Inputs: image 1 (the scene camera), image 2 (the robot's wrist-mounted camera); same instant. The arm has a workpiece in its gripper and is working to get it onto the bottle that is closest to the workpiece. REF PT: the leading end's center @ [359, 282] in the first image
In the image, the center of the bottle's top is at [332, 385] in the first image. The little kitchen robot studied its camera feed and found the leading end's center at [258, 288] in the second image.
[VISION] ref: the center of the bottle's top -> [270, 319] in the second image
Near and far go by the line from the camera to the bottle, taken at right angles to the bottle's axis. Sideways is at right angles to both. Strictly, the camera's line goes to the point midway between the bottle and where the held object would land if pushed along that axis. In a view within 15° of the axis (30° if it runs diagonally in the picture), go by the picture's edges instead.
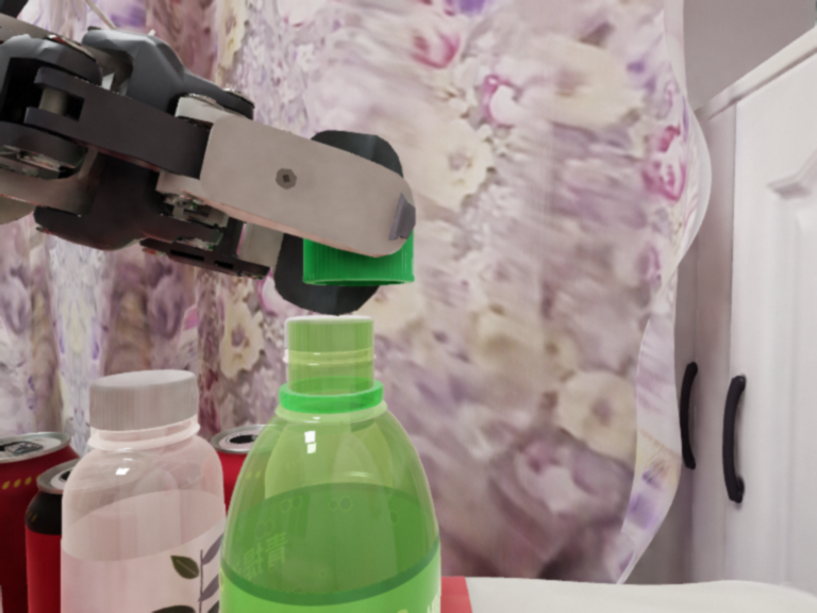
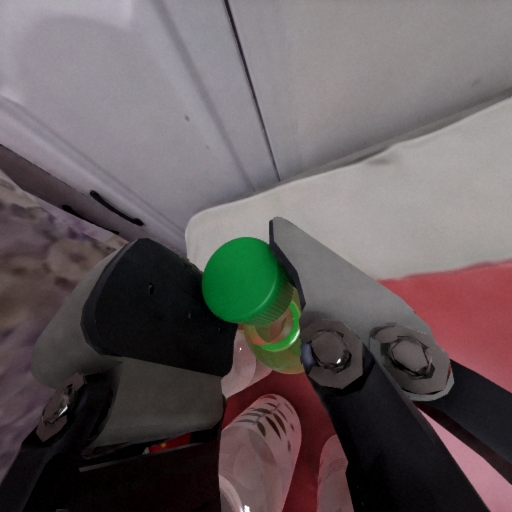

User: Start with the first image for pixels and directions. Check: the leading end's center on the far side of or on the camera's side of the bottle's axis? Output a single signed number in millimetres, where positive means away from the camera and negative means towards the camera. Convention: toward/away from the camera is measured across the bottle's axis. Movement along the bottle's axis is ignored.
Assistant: -6.4
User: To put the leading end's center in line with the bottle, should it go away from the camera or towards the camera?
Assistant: Away
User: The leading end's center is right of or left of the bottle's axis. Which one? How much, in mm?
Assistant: Right, 8.2 mm
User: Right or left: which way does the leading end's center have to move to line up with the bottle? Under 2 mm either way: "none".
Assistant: Left
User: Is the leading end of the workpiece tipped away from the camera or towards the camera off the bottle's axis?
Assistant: Towards
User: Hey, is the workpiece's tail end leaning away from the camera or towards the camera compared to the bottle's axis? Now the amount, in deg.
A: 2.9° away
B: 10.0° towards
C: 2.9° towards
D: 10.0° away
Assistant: A
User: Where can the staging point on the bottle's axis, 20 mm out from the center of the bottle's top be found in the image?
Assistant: [331, 318]
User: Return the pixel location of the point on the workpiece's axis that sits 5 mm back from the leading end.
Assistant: [359, 265]
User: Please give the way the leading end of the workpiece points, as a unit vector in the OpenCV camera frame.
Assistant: [0.01, 1.00, -0.01]
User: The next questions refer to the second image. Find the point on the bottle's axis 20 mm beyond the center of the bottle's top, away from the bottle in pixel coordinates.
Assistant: [258, 314]
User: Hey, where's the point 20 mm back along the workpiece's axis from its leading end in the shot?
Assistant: [237, 274]
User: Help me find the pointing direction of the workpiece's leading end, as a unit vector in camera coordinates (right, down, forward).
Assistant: [0.38, 0.37, 0.85]
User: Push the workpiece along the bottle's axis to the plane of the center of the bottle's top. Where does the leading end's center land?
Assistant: [275, 301]
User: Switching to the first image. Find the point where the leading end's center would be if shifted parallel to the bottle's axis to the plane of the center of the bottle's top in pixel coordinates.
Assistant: [360, 389]
